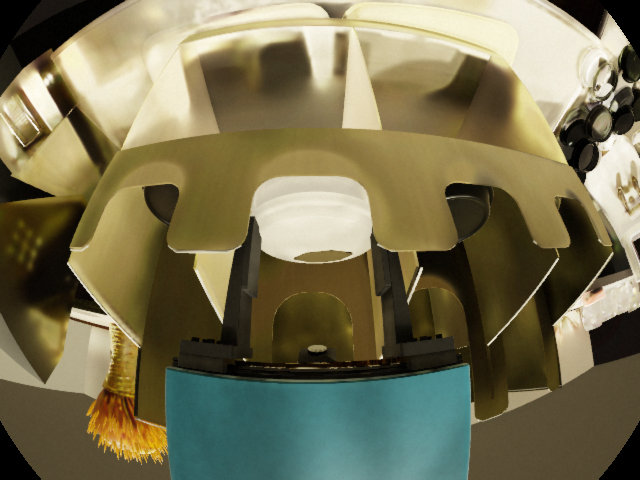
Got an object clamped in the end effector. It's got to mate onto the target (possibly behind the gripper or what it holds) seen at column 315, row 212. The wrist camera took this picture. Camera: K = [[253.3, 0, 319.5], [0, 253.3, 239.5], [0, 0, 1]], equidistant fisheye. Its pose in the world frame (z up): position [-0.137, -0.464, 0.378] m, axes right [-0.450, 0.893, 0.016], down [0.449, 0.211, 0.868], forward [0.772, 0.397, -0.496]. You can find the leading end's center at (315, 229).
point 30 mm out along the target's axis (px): (315, 250)
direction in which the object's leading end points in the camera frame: [-0.02, -0.92, 0.39]
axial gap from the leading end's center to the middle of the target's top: 12 mm
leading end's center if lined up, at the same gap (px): (315, 226)
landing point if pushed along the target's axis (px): (315, 214)
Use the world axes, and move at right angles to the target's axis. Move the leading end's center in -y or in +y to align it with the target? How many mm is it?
-y, 2 mm
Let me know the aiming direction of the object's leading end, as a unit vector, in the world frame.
[-0.10, -0.05, -0.99]
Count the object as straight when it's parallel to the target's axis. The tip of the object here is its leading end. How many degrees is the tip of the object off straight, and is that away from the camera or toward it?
6.5°, toward the camera
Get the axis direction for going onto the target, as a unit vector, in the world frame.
[0.00, 0.00, -1.00]
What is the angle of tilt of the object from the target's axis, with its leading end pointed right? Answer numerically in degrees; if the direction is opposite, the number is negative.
-0.1
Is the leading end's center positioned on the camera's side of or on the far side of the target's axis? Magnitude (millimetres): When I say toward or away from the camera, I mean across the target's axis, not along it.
far side, 3 mm
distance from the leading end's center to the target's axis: 3 mm
